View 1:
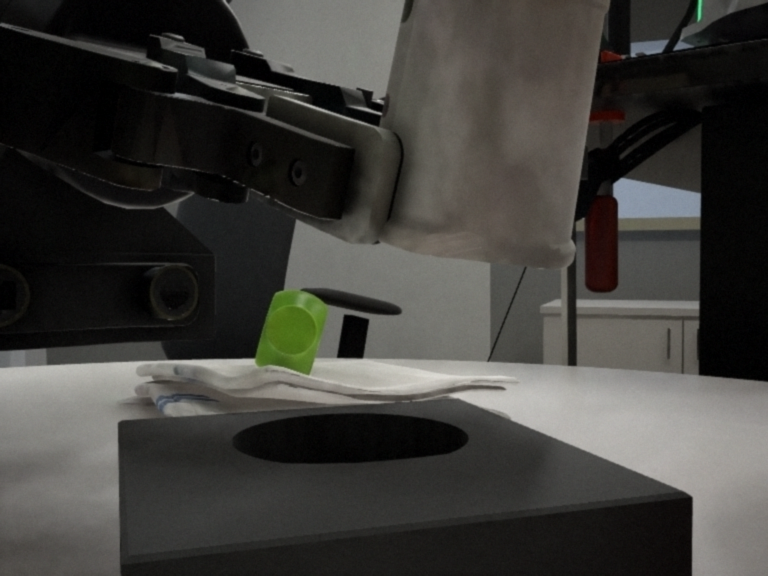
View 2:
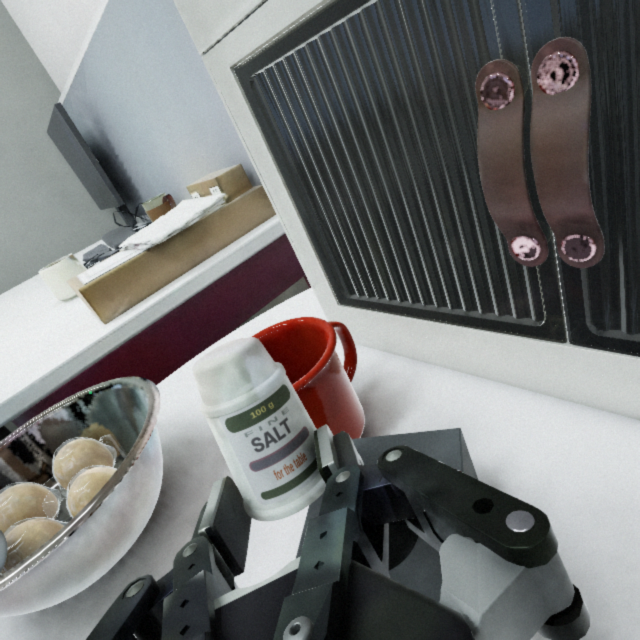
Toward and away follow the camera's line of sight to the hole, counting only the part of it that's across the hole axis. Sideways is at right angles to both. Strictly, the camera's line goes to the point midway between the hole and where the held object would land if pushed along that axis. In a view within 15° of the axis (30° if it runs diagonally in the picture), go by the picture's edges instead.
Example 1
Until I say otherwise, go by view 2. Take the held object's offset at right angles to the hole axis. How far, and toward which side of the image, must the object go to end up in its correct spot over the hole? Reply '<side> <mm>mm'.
right 20.7mm

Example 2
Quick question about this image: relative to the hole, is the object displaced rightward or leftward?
It's displaced leftward.

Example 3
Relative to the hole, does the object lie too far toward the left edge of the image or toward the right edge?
It lies too far toward the left edge.

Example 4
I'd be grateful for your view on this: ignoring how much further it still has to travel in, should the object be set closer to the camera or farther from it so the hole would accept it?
closer

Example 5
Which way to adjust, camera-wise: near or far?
Near.

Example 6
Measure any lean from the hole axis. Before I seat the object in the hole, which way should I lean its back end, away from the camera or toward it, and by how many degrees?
Toward the camera, by 15 degrees.

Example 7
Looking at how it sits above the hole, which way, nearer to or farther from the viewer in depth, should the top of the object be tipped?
Toward the viewer

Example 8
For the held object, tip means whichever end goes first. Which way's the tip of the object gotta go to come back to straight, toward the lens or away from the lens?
Away
